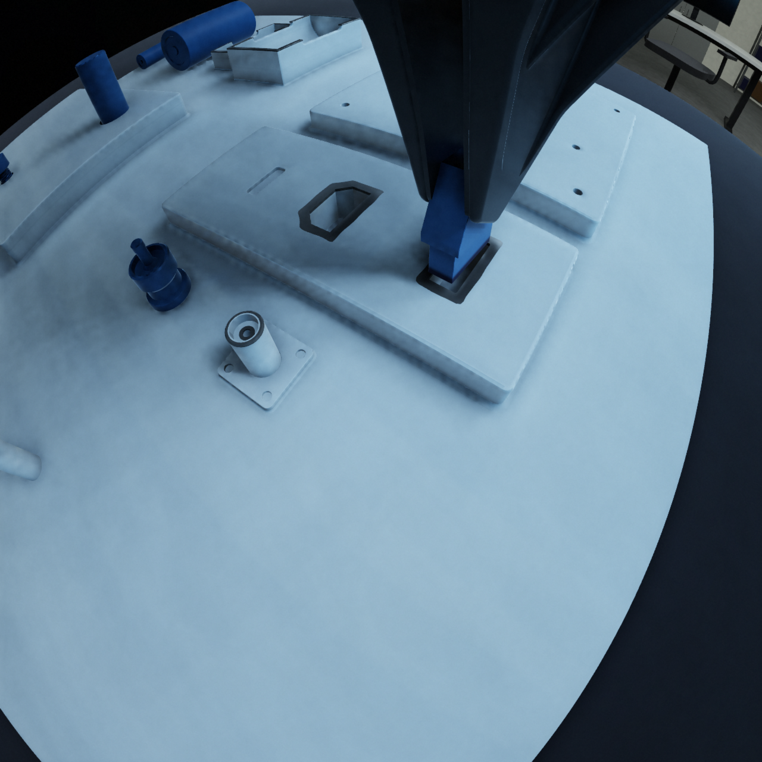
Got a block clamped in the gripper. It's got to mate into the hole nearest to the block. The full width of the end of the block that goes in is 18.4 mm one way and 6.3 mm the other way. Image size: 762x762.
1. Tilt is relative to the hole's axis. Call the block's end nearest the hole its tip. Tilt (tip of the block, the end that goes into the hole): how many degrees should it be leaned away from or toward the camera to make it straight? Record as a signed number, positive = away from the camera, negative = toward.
4°

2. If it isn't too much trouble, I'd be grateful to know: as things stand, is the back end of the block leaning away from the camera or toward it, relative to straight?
Away

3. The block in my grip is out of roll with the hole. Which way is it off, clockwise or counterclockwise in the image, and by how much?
Clockwise, by 3°.

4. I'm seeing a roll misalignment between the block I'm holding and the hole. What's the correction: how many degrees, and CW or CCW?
3° CCW

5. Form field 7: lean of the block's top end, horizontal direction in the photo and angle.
Left, 4°
